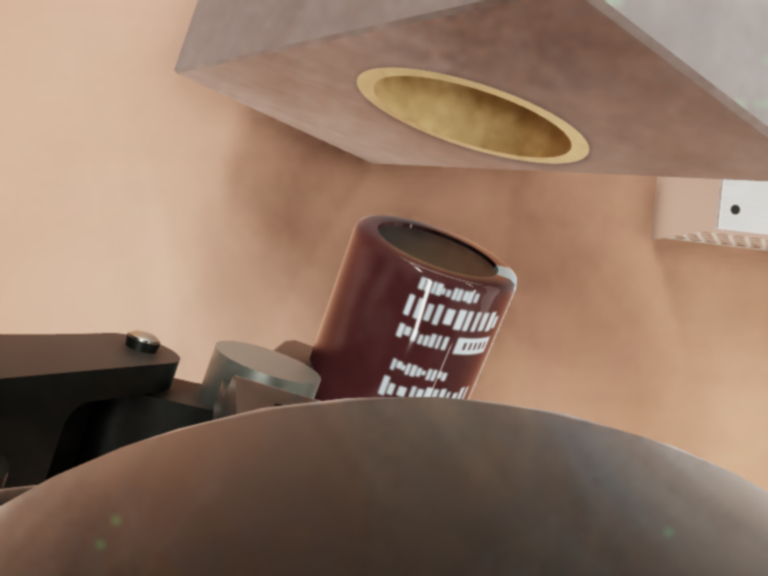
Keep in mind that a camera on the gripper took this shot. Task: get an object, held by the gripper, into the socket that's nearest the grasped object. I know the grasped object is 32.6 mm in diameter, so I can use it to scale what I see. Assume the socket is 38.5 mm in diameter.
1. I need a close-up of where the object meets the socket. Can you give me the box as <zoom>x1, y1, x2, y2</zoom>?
<zoom>240, 10, 700, 470</zoom>
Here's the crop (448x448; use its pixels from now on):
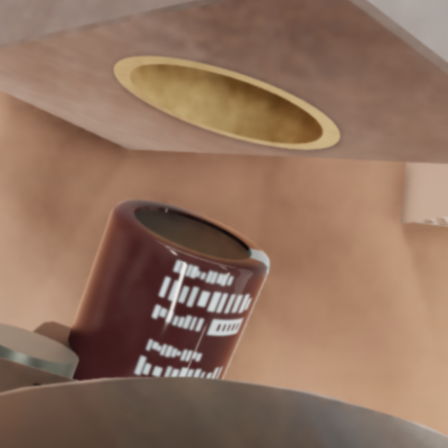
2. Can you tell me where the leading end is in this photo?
(193, 230)
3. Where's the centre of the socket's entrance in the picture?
(224, 107)
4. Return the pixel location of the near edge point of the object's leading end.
(185, 253)
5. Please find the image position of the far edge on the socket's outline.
(217, 129)
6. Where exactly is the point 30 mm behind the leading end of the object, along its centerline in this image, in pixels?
(143, 362)
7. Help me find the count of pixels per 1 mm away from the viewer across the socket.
1.4
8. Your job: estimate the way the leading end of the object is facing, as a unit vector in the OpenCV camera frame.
[0.32, -0.89, -0.33]
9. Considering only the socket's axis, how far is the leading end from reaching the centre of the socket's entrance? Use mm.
24.4 mm
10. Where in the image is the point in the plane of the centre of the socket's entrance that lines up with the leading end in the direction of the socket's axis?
(232, 112)
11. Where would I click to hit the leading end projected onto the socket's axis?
(185, 227)
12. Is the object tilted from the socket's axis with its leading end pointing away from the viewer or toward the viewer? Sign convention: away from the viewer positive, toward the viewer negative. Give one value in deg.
-21
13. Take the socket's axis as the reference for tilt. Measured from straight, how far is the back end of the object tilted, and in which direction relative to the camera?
21°, away from the camera
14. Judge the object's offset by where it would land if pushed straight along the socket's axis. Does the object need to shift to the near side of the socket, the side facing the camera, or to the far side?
near
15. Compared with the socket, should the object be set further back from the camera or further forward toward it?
Further forward
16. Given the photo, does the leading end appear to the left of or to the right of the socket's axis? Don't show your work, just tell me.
right
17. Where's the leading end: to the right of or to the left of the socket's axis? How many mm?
right, 1.7 mm
